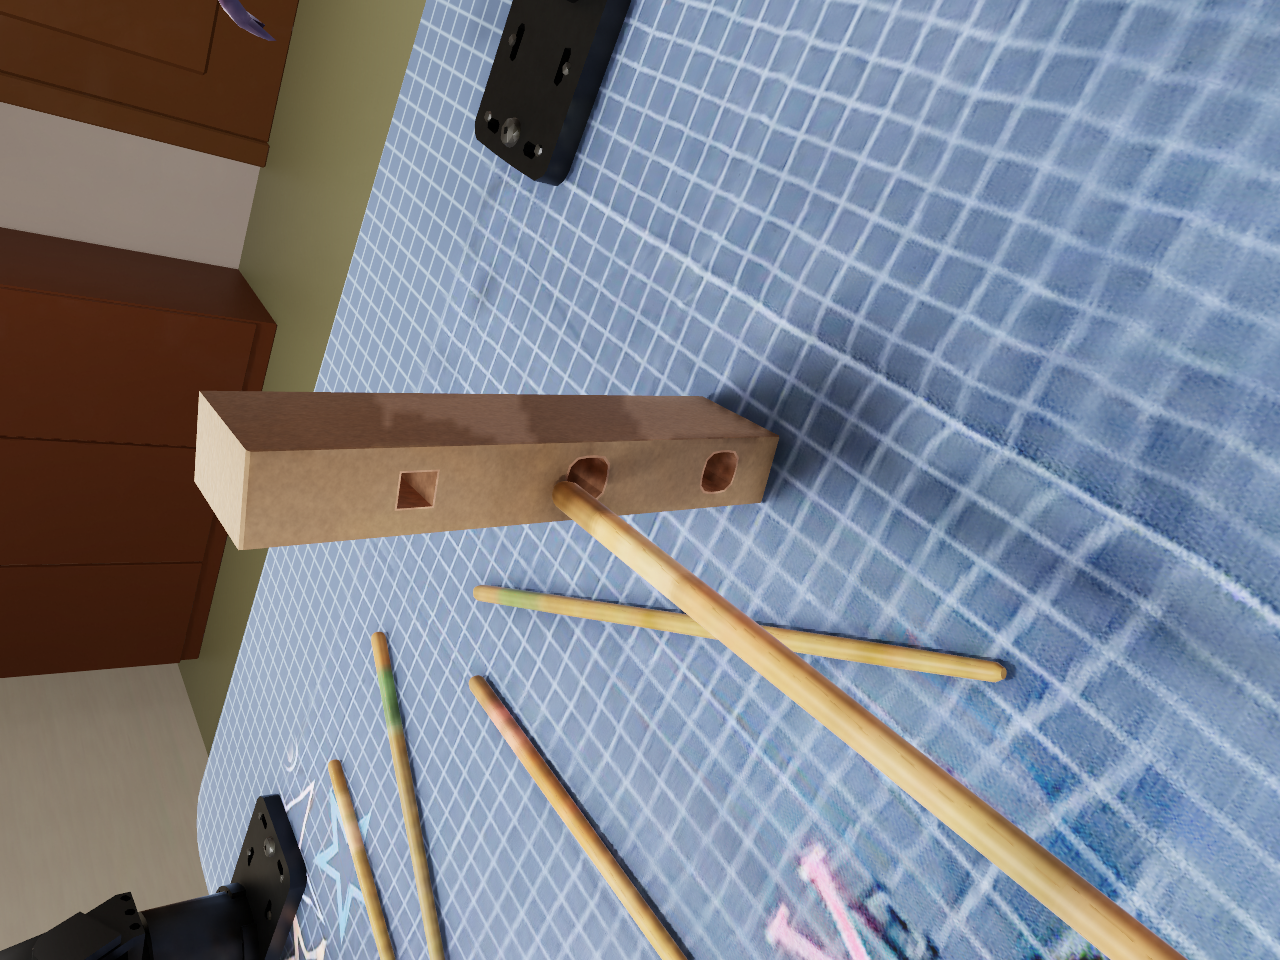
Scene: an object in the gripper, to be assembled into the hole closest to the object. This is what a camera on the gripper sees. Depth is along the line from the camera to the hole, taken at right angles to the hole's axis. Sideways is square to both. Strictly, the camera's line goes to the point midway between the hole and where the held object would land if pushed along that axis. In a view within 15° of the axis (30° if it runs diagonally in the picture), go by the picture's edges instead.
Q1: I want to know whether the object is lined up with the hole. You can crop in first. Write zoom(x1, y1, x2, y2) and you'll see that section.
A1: zoom(480, 400, 650, 570)
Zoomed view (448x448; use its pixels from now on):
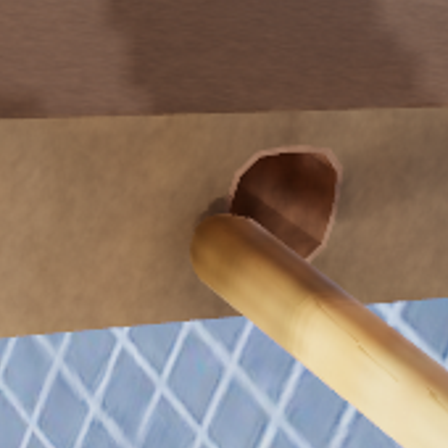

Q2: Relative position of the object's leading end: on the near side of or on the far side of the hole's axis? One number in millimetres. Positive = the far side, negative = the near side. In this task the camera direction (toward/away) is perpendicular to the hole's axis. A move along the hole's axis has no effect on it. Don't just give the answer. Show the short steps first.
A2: Leading end at (211, 237), hole at (281, 210)
Gap along the axis ≈ 1.0 mm
Pushed straight in, it lands at (206, 233)
Its miss has a component of 47.1 px to the near side
Scale that way ≈ 7.48 px/mm
Offset = 47.1 / 7.48 = 6.3 mm
Answer: -6.3

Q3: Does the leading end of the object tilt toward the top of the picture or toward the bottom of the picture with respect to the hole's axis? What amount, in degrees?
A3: Up, 1°

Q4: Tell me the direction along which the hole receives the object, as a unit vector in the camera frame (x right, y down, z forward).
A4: [-0.59, -0.39, 0.71]

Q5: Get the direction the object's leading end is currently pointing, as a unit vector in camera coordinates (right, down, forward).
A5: [-0.57, -0.40, 0.72]

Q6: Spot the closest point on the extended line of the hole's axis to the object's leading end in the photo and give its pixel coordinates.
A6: (287, 214)

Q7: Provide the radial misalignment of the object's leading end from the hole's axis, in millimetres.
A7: 8.9 mm
